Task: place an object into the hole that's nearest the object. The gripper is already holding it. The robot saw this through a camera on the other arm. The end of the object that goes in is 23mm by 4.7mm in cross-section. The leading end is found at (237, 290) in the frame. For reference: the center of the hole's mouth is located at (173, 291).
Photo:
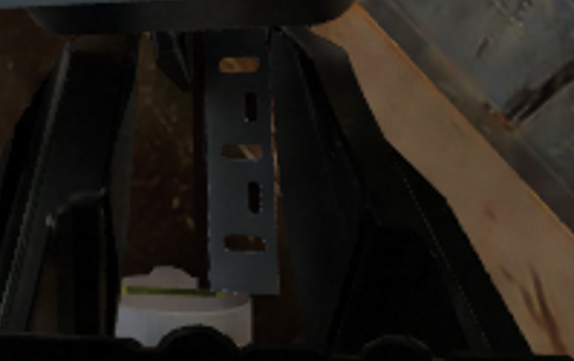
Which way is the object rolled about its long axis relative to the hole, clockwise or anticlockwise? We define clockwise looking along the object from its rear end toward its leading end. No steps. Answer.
Clockwise

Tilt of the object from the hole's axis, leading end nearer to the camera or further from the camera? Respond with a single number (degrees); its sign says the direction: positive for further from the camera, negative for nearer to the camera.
5

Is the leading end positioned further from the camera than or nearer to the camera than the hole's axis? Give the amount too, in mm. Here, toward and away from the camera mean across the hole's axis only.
Can't tell exactly from this view: somewhere between 9 mm nearer and 6 mm further. I'd look again from closer, or from another side.

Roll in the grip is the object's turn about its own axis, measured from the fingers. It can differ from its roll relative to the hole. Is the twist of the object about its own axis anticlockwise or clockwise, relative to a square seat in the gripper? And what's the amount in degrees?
Clockwise, 5°

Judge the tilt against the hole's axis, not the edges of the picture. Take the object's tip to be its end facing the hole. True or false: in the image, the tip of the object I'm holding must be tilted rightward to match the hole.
False

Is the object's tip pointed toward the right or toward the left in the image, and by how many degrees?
Toward the right, 3°

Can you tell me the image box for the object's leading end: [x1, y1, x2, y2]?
[198, 285, 279, 295]

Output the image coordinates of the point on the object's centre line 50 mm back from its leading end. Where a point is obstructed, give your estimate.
(232, 109)

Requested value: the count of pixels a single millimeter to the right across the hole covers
3.4

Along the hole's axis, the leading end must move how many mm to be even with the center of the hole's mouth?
3 mm

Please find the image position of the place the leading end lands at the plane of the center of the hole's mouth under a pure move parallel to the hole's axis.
(237, 300)
